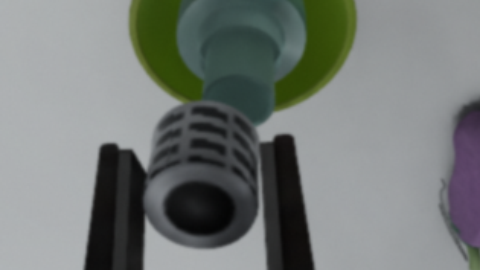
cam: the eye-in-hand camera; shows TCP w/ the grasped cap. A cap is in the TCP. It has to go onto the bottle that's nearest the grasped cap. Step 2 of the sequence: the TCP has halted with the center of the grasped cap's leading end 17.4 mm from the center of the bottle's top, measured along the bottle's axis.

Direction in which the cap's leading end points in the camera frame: [0.14, -0.50, 0.85]
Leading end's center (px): (205, 146)
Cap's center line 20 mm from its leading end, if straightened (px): (200, 209)
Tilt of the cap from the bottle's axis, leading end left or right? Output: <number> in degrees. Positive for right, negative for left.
0
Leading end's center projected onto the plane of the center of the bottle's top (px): (209, 101)
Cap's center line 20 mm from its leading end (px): (200, 199)
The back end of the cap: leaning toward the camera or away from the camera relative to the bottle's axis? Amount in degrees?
Toward, 10°
